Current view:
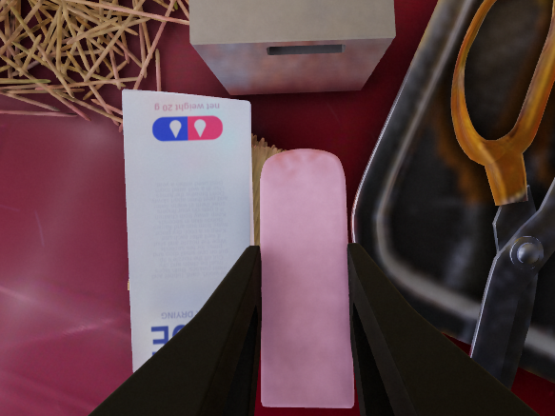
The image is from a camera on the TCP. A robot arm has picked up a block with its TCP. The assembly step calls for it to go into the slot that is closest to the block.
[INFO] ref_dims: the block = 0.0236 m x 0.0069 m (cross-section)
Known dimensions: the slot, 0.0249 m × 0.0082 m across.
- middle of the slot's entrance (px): [306, 49]
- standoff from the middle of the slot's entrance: 32.8 mm
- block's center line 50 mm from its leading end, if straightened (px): [310, 330]
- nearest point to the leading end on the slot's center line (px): [310, 152]
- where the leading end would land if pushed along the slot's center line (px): [297, 37]
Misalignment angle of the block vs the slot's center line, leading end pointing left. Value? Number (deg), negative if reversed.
-1
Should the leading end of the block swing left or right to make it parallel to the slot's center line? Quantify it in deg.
left, 1°
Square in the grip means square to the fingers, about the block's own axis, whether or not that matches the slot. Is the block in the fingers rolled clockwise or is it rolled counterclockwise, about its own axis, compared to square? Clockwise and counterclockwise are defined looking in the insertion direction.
counterclockwise
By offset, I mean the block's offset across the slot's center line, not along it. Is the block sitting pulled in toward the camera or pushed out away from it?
Pulled in toward the camera, 11.4 mm.
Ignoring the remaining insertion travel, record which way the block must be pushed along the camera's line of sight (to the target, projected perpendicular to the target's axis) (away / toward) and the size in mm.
Away, 11.4 mm
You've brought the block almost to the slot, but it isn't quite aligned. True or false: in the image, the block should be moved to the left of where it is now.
False
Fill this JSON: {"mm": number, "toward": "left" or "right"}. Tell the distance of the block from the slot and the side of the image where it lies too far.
{"mm": 2.5, "toward": "left"}
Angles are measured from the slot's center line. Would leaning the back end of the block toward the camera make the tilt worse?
Yes
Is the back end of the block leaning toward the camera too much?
Yes
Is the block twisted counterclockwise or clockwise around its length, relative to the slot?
counterclockwise
